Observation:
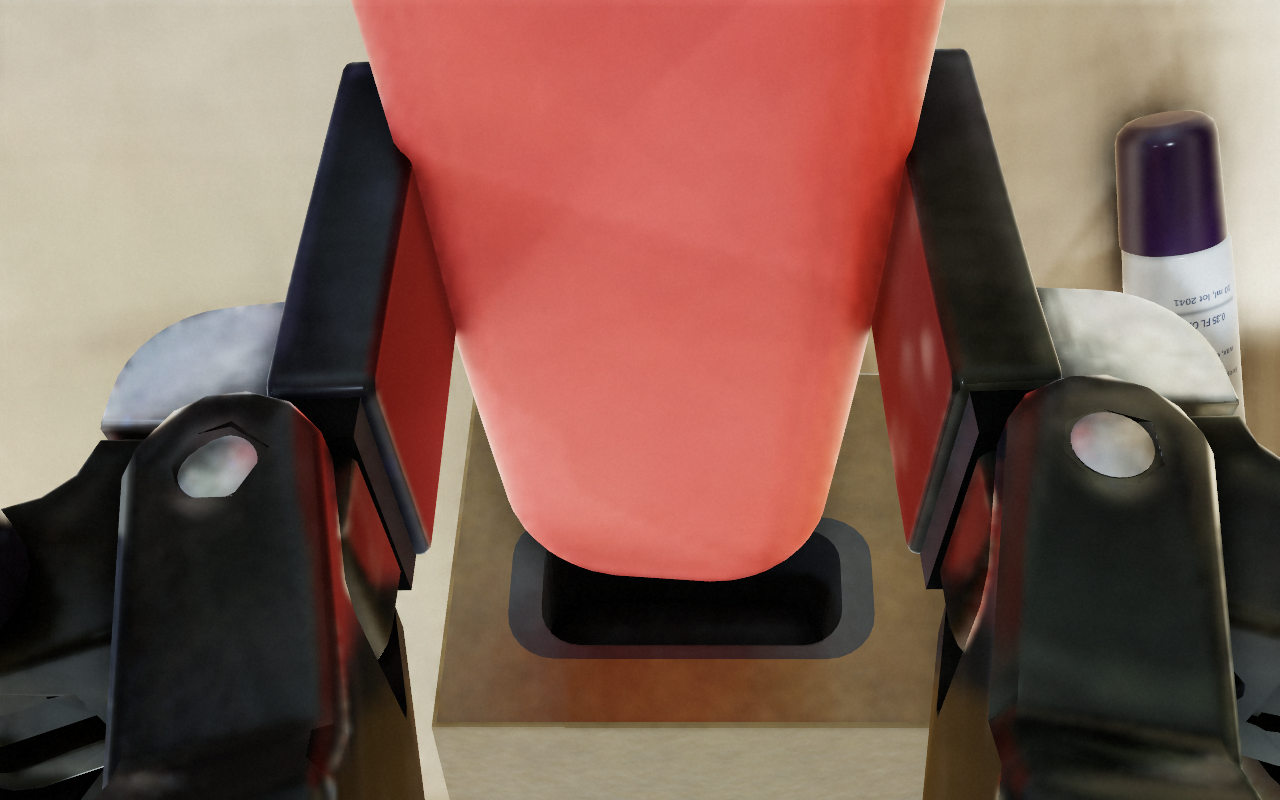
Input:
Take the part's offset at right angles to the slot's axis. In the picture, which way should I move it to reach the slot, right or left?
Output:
right

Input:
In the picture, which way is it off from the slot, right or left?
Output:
left

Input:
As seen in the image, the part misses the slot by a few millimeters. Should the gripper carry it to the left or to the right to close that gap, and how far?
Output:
To the right, 3.4 mm

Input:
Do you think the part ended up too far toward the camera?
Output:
No

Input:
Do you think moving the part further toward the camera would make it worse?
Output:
No

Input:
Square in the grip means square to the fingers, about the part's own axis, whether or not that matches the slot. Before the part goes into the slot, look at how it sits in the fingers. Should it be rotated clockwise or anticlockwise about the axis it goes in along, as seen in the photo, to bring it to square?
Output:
It should be rotated anticlockwise.

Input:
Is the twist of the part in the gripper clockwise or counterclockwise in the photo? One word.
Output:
clockwise

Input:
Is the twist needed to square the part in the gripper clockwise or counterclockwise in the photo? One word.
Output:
counterclockwise

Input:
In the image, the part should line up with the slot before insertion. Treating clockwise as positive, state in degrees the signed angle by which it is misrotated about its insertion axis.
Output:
+6°

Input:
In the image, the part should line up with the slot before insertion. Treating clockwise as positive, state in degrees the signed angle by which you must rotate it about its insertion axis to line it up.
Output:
-6°

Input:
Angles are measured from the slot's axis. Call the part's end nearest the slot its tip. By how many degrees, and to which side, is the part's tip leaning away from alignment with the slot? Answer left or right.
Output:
3 degrees, right

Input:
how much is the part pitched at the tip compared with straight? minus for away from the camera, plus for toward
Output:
-6°

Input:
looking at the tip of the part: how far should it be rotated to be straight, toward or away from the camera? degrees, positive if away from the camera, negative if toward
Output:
-6°

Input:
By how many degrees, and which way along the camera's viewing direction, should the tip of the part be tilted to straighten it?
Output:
6° toward the camera
